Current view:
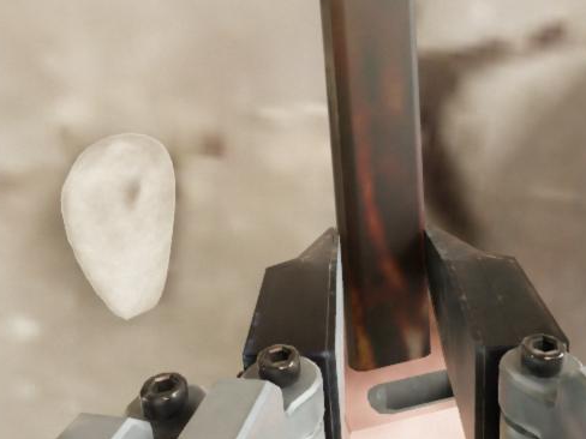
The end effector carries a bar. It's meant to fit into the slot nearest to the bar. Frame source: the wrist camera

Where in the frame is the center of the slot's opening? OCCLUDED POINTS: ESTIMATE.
(423, 389)
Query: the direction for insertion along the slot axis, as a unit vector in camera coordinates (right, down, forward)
[0.07, 0.96, 0.29]
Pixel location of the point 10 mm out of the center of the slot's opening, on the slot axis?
(421, 350)
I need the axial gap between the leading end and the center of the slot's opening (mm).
4.5 mm
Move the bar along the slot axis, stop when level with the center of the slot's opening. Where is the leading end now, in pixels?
(390, 373)
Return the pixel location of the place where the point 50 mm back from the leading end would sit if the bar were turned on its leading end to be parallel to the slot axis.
(377, 147)
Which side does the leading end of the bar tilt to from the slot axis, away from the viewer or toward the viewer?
Toward
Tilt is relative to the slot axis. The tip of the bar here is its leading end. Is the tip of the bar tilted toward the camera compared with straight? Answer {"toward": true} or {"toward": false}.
{"toward": true}
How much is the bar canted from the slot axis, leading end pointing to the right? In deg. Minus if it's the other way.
0
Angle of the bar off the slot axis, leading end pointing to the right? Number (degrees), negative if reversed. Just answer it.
0
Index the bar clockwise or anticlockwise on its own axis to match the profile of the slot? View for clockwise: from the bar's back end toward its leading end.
Clockwise
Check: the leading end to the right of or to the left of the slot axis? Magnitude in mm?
Left, 7.3 mm
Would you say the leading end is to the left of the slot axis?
Yes
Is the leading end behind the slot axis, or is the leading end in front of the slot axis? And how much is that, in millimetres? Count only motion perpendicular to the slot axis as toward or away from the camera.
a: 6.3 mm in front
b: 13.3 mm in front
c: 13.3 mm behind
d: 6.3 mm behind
d
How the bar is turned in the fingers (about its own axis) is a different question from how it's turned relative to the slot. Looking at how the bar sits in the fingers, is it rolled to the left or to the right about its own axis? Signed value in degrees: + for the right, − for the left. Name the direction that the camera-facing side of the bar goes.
19
